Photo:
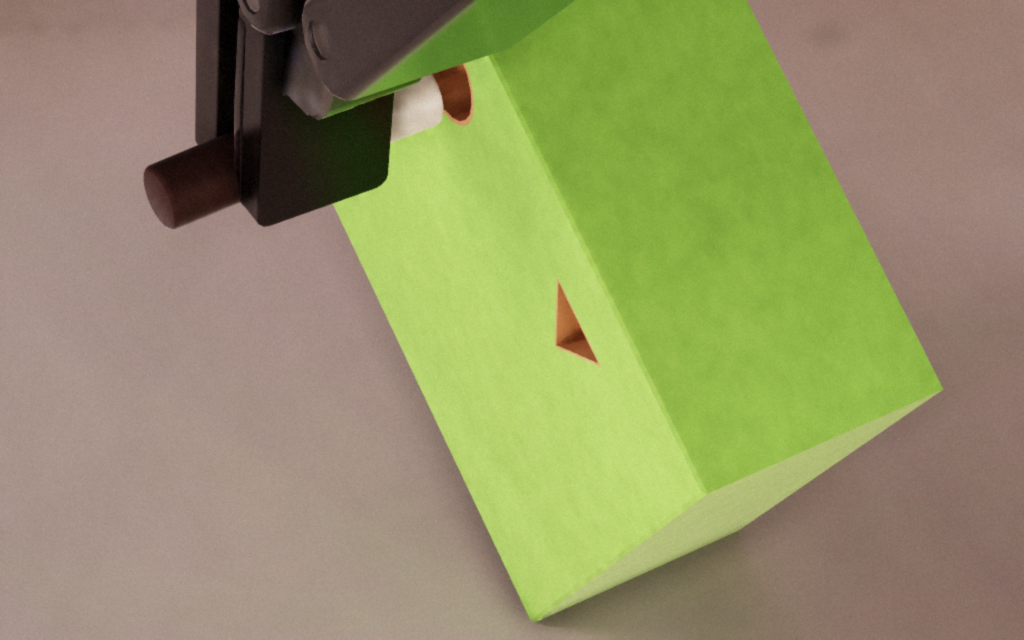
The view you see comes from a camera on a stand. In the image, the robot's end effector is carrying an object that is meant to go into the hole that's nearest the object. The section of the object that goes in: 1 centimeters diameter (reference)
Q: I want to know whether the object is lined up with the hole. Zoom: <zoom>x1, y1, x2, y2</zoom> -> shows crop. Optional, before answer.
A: <zoom>350, 0, 550, 200</zoom>
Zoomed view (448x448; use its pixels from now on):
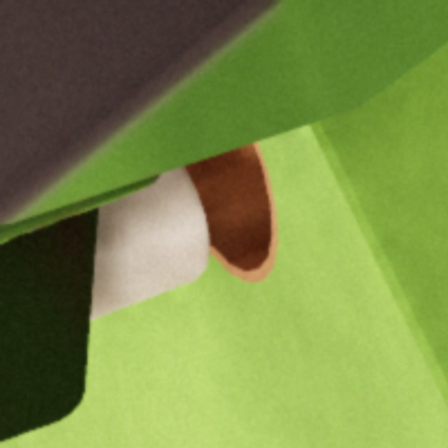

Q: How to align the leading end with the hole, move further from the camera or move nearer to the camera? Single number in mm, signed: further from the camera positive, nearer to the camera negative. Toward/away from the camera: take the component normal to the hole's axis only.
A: -2.2

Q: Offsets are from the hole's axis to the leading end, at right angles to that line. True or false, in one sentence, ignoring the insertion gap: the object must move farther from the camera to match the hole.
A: False, it must not move farther from the camera.

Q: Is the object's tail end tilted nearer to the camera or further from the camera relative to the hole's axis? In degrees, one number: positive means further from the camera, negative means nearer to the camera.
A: -1
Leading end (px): (175, 206)
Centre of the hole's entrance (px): (213, 161)
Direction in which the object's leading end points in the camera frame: [0.85, -0.36, 0.38]
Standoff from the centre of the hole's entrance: 2.7 mm
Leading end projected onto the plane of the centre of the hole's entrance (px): (212, 192)
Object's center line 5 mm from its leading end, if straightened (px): (108, 230)
